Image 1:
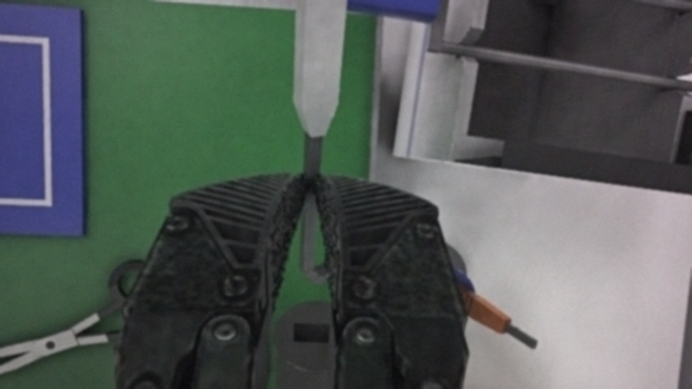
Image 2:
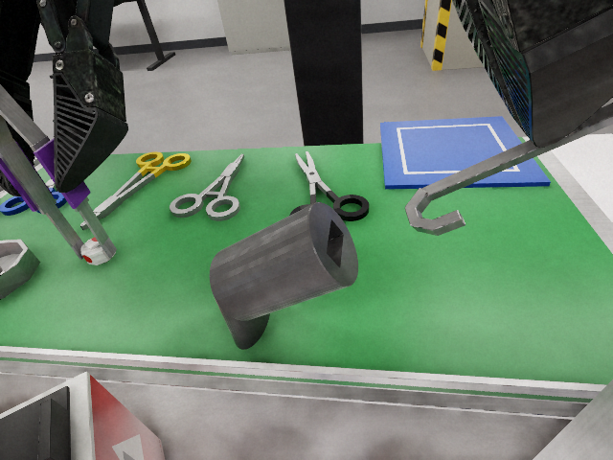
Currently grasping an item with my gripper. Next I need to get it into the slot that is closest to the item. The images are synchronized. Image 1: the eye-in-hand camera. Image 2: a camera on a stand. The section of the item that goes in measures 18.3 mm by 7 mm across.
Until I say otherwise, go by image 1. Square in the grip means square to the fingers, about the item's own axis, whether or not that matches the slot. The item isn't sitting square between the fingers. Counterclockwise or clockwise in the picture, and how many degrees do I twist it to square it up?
Clockwise, 26°
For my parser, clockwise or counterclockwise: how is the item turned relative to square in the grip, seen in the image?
counterclockwise
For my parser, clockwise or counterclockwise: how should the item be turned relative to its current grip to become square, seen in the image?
clockwise
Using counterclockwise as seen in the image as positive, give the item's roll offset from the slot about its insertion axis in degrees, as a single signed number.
26
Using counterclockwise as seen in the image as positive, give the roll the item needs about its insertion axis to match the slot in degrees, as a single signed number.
-26
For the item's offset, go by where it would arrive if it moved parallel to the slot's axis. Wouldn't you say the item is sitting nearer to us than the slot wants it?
No
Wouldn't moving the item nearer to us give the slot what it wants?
Yes
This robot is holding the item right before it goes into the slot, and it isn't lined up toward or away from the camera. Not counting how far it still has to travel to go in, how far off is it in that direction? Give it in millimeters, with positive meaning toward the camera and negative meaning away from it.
-3.6 mm
